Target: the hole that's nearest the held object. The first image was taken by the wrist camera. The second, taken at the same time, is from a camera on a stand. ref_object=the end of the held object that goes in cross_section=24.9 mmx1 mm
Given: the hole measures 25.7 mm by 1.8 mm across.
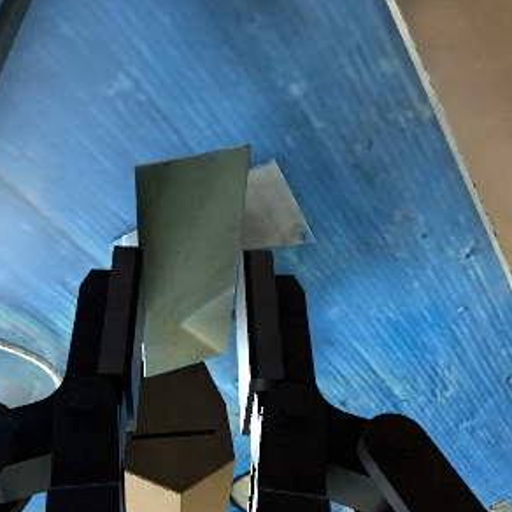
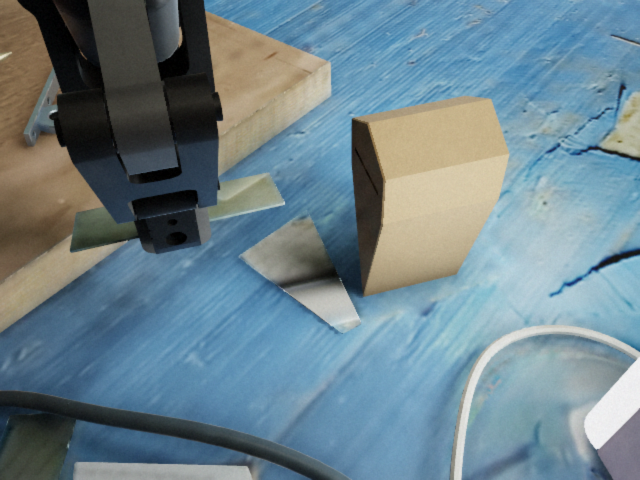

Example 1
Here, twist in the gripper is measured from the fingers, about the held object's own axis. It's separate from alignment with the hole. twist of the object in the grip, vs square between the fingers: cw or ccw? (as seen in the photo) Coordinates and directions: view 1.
ccw

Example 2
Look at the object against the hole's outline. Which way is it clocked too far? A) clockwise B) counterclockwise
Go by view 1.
B

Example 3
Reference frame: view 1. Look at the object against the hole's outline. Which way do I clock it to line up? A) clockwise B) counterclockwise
A

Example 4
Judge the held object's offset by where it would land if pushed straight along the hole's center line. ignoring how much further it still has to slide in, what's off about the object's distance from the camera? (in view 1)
it's too far

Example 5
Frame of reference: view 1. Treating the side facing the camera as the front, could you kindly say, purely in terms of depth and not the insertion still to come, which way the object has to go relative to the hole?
Toward the front

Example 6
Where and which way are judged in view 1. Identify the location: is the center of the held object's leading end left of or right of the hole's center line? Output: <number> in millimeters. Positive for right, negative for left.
2.6
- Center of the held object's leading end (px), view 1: [186, 365]
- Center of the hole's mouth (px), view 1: [174, 434]
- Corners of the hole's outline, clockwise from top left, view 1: [132, 434], [215, 429], [215, 434], [132, 439]
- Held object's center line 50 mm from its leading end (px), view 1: [191, 229]
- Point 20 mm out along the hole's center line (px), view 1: [175, 396]
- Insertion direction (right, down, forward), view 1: [-0.02, 0.66, 0.75]
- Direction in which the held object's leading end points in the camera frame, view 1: [-0.01, 0.66, 0.75]
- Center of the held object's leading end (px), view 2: [277, 187]
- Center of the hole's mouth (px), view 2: [366, 170]
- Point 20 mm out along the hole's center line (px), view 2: [311, 181]
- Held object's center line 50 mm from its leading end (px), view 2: [134, 218]
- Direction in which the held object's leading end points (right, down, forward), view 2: [0.96, -0.22, 0.16]
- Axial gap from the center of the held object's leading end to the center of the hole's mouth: 31.5 mm
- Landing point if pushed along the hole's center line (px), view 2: [363, 169]
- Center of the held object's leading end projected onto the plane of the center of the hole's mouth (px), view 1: [182, 428]
